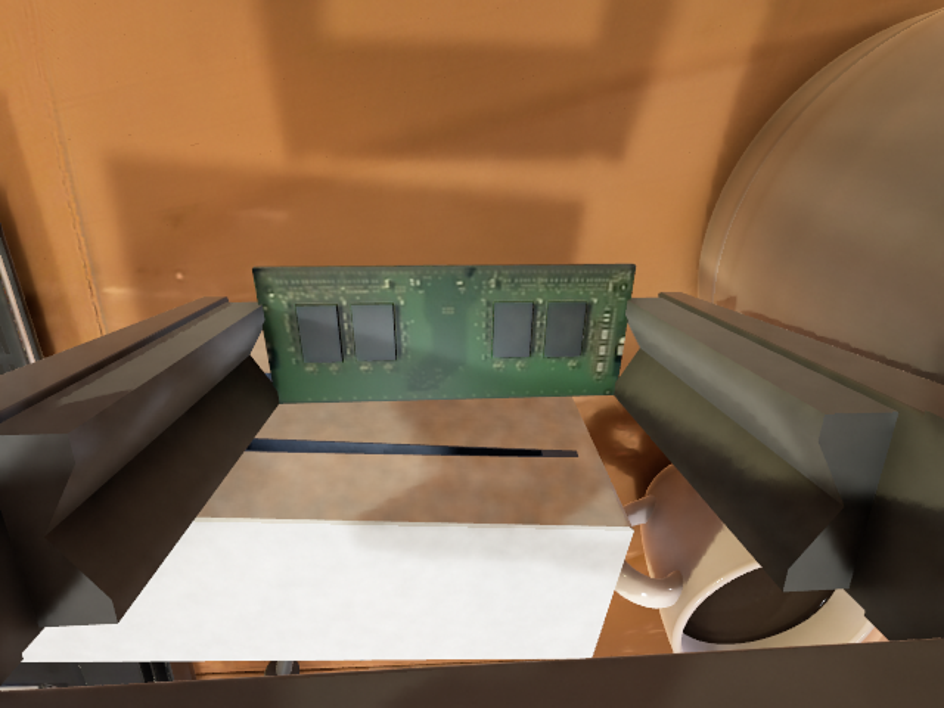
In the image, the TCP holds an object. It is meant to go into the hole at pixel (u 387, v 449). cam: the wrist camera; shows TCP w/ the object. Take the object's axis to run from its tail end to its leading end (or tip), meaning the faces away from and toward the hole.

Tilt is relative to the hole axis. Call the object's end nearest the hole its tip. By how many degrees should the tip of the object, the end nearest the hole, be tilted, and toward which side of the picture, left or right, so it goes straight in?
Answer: 5° to the left

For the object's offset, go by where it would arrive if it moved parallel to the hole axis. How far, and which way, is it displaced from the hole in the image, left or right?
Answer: 12.9 mm right

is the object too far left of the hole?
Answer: no

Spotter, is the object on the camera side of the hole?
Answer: Yes

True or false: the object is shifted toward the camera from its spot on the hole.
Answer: True

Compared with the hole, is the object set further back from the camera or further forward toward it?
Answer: Further forward
